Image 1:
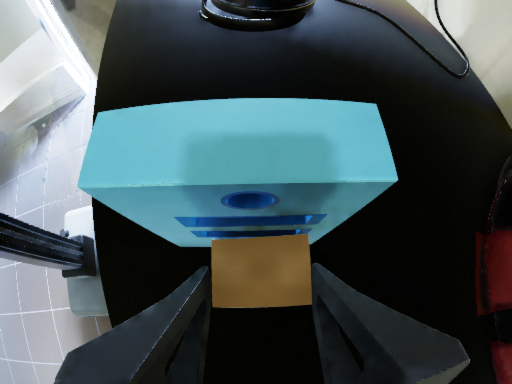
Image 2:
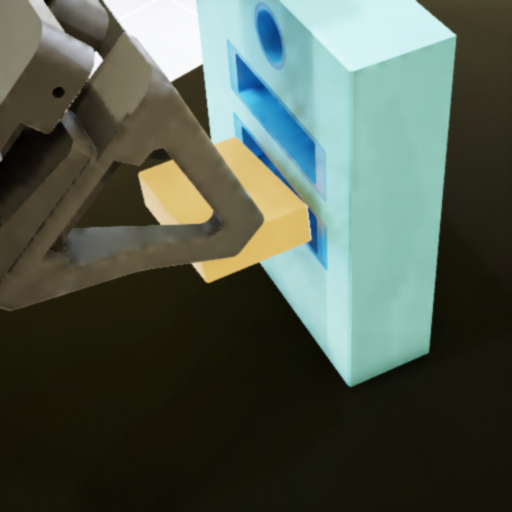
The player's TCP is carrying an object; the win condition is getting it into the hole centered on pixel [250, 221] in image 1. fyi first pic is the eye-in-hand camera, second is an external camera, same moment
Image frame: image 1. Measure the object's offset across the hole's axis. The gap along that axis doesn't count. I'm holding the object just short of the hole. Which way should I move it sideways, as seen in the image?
Left.
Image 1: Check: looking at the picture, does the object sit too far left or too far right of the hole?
Too far right
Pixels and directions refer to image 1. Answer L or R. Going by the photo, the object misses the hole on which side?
R
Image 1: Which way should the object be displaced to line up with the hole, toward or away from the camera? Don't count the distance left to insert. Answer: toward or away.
toward
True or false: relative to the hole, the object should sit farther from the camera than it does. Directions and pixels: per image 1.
False
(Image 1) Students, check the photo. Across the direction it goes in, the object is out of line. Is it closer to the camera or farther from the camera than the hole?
Farther
